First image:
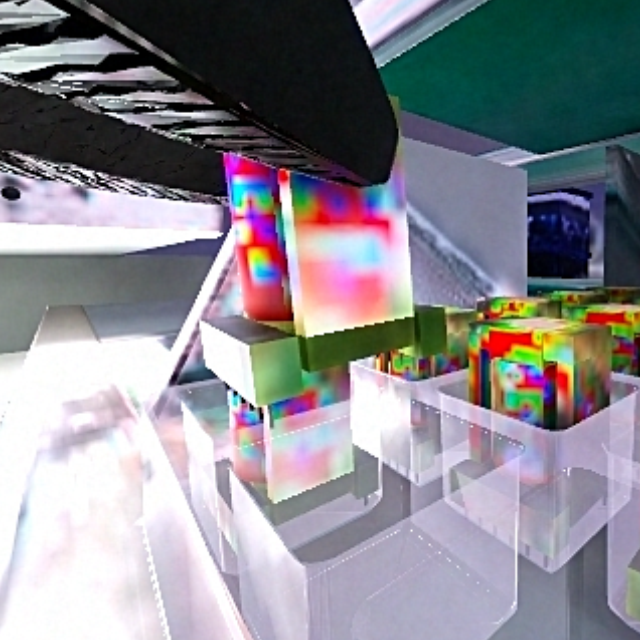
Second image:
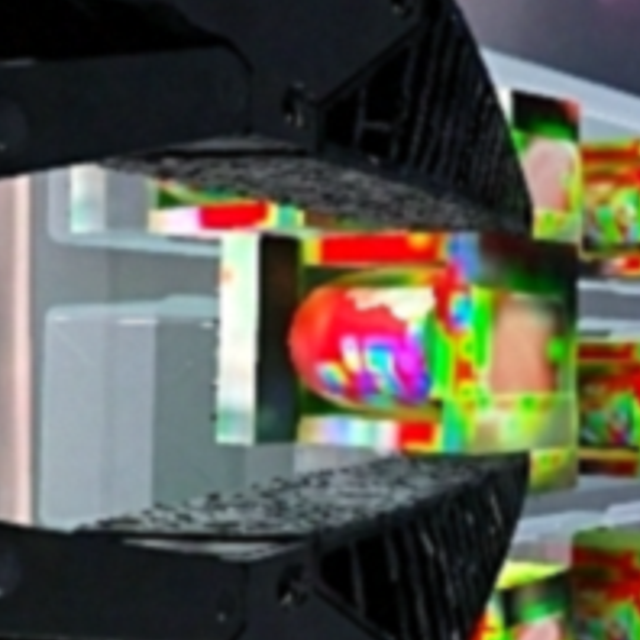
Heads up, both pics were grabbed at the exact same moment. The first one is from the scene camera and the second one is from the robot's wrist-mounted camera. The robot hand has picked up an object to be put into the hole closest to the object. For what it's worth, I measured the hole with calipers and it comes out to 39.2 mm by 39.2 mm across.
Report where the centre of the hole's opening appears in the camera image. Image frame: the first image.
(375, 449)
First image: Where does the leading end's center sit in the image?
(330, 382)
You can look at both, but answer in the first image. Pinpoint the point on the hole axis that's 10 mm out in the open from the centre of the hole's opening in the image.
(373, 396)
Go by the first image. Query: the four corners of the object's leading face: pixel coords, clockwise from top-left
(225, 390), (367, 353), (432, 374), (269, 429)
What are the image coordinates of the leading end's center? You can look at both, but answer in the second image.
(303, 339)
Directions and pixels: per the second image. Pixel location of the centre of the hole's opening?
(270, 417)
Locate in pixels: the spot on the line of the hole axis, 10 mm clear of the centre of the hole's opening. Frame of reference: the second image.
(310, 418)
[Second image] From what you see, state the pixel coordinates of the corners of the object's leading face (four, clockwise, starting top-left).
(214, 255), (384, 269), (380, 413), (210, 420)
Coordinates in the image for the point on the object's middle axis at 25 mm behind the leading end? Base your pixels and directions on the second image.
(404, 341)
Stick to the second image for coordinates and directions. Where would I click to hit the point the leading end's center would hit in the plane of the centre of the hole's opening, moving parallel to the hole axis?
(261, 339)
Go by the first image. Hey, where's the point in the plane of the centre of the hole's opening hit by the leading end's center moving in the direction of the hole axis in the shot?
(332, 431)
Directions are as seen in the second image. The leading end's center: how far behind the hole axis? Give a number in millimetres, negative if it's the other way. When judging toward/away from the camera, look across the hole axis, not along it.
-2.2
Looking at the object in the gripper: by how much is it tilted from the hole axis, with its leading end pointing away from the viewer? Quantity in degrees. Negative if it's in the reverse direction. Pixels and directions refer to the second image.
3
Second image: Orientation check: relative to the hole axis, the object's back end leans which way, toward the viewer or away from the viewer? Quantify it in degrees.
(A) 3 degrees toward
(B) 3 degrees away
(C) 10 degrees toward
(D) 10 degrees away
A
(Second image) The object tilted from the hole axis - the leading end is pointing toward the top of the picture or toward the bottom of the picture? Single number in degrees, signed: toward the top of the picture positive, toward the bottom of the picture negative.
1
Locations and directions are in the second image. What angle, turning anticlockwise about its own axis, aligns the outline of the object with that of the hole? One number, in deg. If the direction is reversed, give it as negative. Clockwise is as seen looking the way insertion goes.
0
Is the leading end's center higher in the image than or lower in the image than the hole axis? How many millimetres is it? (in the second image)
higher, 13.4 mm
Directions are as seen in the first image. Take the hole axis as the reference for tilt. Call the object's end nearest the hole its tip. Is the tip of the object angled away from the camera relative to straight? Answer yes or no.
yes
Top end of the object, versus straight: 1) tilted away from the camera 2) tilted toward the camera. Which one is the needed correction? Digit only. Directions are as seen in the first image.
1
